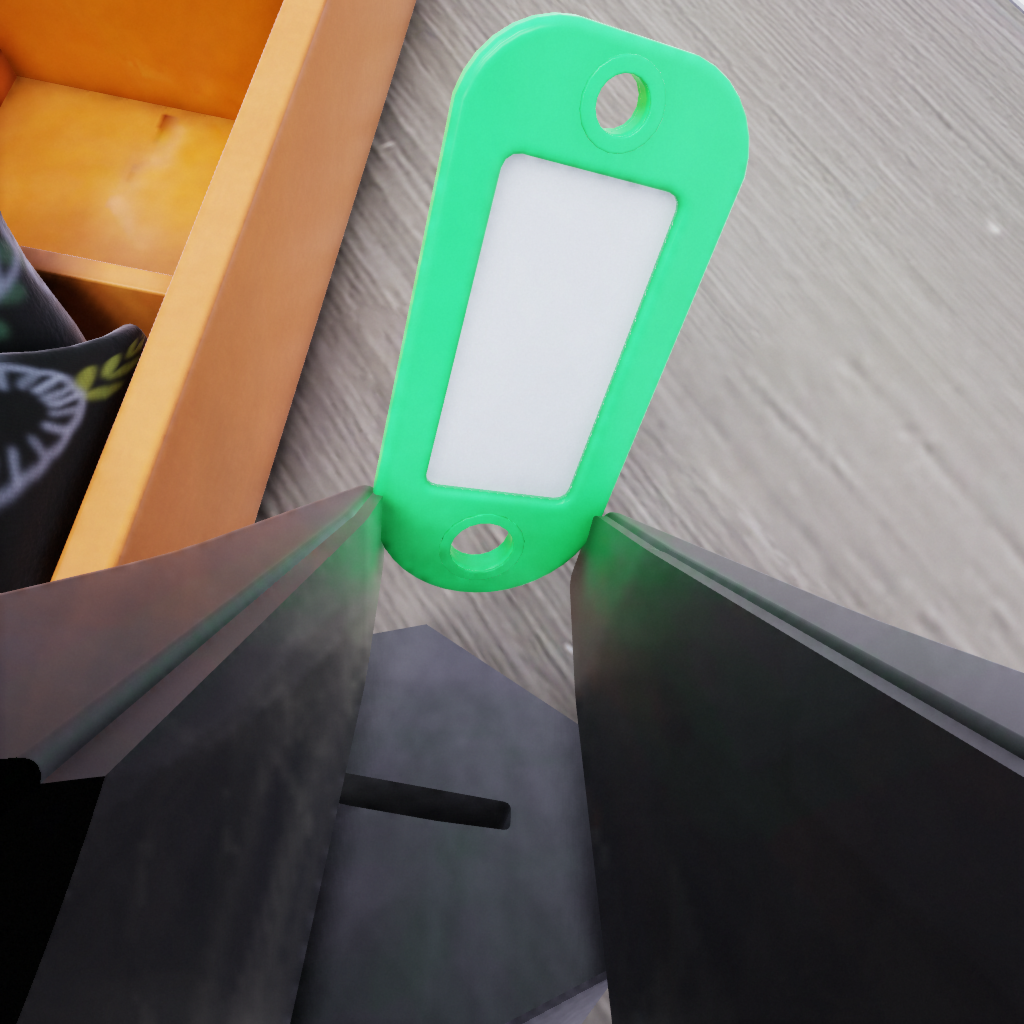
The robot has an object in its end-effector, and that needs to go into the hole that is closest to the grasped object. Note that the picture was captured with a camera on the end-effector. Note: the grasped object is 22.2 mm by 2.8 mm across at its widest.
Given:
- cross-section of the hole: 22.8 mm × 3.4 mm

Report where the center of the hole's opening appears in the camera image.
[396, 797]
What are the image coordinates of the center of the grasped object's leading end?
[465, 585]
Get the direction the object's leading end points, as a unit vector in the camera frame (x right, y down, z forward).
[-0.26, 0.78, 0.56]
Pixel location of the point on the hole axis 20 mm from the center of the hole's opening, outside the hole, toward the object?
[438, 653]
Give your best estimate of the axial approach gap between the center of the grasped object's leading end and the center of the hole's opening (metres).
0.015 m
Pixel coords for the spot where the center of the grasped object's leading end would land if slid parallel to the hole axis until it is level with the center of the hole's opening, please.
[436, 682]
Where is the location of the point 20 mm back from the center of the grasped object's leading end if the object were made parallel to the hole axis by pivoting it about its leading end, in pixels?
[515, 417]
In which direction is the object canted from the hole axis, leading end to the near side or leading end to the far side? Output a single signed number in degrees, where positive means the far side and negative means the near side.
1
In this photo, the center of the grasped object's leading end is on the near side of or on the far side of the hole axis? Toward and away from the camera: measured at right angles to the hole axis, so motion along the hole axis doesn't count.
Far side
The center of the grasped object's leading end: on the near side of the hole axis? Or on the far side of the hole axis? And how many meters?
Far side, 0.016 m
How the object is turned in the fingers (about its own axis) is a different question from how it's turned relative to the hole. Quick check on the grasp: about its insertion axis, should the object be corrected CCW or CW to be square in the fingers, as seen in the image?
CW
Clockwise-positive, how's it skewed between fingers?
-9°
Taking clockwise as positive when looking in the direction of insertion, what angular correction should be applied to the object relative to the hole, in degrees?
12°
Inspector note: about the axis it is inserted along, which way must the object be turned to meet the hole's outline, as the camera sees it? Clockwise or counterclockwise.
clockwise
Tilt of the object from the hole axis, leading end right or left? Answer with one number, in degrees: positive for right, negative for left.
-1
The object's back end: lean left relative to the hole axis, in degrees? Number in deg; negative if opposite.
-1
